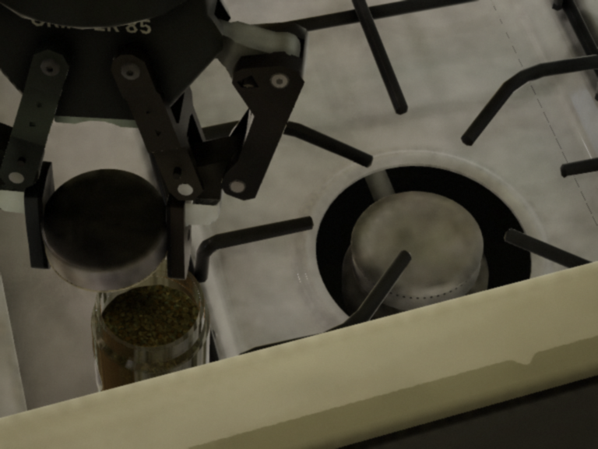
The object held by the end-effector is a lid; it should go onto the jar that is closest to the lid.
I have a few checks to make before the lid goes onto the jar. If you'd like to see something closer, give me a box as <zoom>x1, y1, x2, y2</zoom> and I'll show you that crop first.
<zoom>0, 120, 310, 430</zoom>
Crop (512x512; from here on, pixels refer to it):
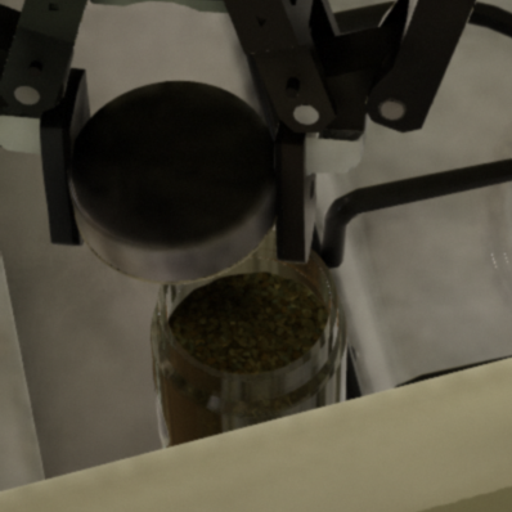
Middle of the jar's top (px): (247, 302)
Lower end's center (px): (178, 197)
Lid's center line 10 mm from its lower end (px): (173, 172)
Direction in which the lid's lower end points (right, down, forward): [0.01, 0.56, 0.83]
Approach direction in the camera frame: [-0.06, 0.56, 0.83]
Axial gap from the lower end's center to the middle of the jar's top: 21.1 mm
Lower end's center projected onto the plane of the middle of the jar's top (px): (183, 248)
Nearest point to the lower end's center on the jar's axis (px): (245, 252)
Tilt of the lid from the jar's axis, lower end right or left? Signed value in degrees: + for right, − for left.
4
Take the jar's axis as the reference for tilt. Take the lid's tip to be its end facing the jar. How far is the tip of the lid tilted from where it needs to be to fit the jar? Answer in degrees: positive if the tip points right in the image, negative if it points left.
+4°
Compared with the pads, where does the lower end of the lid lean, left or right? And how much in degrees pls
Right, 2 degrees
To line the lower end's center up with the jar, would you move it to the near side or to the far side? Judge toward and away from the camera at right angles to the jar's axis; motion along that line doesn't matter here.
Near side
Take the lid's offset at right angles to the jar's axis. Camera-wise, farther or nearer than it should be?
Farther
